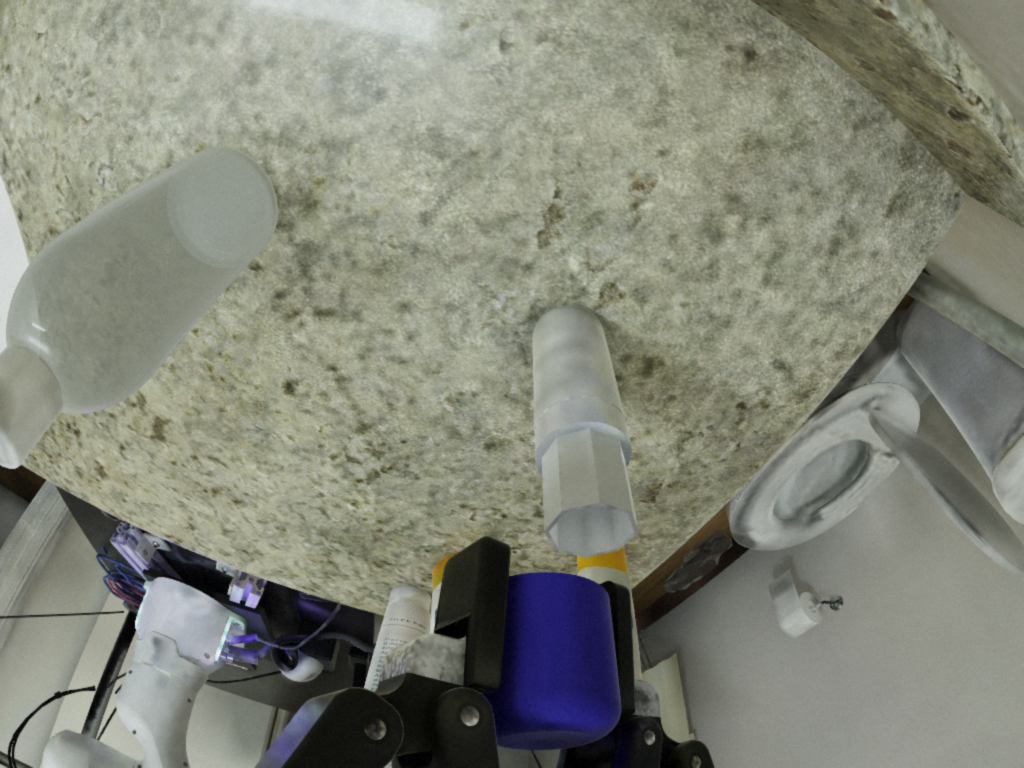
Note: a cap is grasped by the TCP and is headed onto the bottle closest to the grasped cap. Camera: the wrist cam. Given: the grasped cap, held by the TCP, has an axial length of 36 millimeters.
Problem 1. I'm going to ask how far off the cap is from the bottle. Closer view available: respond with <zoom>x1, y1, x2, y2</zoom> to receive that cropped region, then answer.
<zoom>200, 278, 690, 768</zoom>
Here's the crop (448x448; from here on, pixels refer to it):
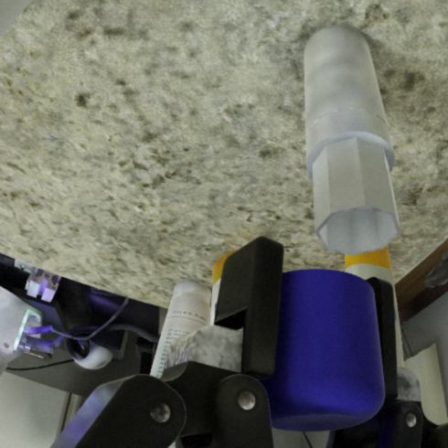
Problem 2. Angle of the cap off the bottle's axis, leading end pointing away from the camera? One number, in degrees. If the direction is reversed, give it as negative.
0.8
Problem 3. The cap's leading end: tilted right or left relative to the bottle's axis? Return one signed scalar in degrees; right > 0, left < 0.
-1.7
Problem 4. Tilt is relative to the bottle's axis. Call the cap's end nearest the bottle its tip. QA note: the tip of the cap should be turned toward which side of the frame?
Right
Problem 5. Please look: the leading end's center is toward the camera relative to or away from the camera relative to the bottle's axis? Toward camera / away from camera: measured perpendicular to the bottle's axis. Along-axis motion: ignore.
toward
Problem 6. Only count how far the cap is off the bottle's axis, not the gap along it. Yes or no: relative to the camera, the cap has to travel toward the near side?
No
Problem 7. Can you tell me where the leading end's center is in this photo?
(310, 301)
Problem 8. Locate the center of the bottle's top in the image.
(358, 232)
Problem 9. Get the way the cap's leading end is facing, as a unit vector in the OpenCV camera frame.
[0.00, -0.60, 0.80]
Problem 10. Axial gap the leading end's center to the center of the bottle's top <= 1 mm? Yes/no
no
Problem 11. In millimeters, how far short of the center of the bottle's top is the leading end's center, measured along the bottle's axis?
32 mm
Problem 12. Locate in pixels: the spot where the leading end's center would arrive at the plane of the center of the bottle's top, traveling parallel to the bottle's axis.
(310, 213)
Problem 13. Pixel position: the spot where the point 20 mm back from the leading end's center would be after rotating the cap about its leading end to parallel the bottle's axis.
(310, 366)
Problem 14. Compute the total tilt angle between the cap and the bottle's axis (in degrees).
1.9°
